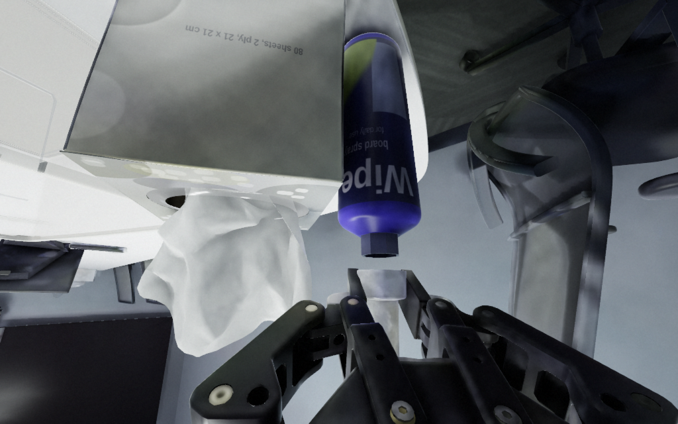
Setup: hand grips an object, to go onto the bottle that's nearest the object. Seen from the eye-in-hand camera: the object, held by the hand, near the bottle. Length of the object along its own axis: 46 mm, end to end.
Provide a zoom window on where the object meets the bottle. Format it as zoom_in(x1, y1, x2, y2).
zoom_in(330, 230, 450, 350)
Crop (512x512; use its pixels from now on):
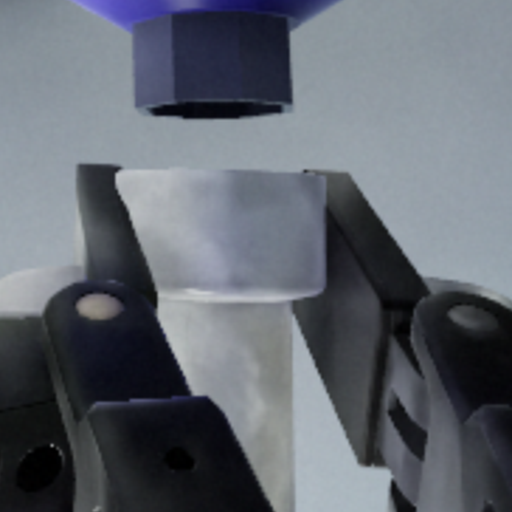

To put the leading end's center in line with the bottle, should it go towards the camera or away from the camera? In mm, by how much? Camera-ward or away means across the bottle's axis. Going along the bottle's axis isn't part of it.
Unclear from this view: probably between 10 mm towards and 4 mm away. I'd look again from closer, or from another side.

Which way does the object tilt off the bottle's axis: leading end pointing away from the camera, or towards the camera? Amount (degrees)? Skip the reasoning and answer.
2° towards

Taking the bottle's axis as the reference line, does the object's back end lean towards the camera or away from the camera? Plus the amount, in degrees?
2° away

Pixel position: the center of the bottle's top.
(215, 110)

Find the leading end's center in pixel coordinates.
(219, 174)

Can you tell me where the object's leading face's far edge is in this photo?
(219, 177)

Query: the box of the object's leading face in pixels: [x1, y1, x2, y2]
[115, 169, 325, 178]

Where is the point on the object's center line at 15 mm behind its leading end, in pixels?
(220, 288)

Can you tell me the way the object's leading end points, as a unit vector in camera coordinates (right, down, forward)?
[0.02, -0.97, 0.24]

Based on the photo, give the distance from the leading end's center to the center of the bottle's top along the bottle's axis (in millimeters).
9

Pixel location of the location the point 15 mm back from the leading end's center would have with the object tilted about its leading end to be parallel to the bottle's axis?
(223, 288)

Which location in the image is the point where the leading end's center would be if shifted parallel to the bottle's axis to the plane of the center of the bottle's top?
(216, 110)

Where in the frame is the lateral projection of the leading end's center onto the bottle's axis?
(217, 174)

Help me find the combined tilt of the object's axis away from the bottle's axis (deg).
2
